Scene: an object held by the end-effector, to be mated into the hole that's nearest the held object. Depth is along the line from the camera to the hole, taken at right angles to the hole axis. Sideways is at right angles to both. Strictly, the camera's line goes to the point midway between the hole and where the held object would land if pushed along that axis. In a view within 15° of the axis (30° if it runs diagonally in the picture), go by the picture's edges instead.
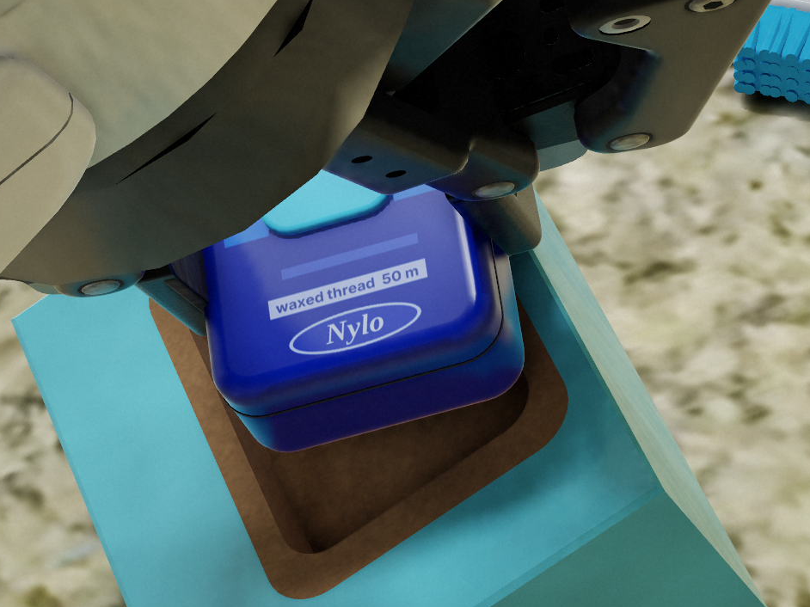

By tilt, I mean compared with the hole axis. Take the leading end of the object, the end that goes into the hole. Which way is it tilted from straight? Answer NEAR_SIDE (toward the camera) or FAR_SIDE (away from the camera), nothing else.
FAR_SIDE

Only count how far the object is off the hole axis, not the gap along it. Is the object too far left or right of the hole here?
right

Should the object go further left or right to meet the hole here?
left

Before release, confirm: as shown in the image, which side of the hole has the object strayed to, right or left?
Right

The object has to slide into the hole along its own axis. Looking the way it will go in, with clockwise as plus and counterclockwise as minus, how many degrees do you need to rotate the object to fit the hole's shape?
-17°

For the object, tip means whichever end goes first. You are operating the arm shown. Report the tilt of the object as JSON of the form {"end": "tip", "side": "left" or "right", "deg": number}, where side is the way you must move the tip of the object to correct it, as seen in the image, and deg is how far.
{"end": "tip", "side": "right", "deg": 5}

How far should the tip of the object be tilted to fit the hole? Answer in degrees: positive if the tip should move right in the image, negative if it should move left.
+5°

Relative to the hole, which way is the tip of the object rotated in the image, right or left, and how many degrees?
Left, 5 degrees
